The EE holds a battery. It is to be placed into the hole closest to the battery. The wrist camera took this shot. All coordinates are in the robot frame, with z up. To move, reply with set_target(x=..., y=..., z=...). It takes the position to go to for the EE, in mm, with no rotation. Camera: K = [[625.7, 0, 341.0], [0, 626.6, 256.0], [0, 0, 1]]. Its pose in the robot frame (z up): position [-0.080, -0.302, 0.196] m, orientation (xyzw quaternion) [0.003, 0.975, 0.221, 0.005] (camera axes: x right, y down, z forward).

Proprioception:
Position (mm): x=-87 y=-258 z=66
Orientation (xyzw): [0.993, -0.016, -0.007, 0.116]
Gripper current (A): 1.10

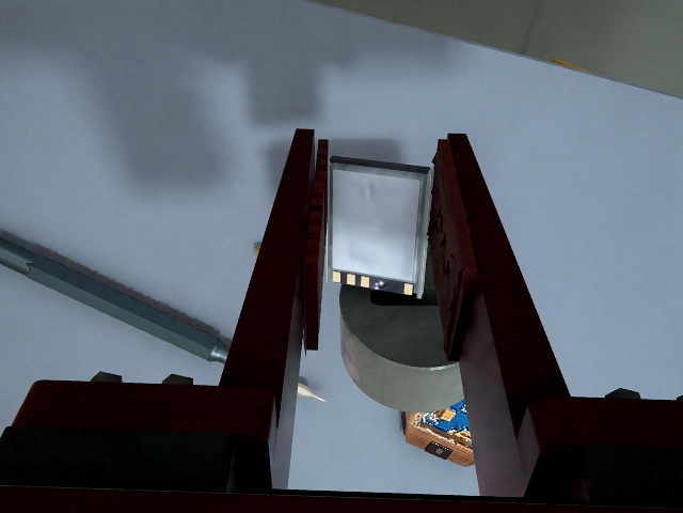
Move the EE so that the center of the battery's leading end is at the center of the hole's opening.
set_target(x=-99, y=-253, z=62)
